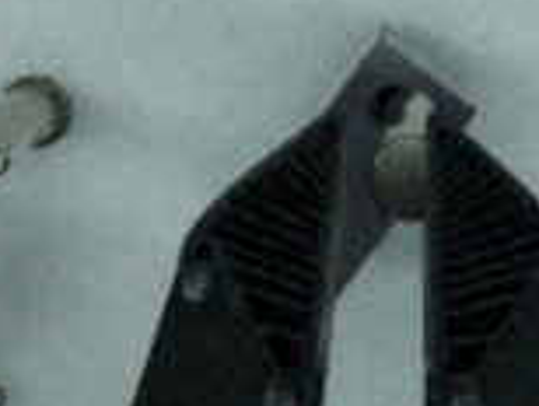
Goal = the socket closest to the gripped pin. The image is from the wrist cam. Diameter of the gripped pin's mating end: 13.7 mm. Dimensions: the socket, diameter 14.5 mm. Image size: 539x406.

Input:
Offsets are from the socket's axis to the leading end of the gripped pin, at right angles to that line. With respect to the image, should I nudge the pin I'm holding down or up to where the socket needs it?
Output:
down
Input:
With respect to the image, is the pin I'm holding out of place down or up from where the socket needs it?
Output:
up
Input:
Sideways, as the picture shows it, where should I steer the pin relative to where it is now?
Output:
Further left
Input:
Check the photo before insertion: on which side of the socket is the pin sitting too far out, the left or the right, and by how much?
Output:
The right, 4.7 mm
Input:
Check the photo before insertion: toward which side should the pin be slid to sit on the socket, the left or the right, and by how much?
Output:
The left, 4.7 mm
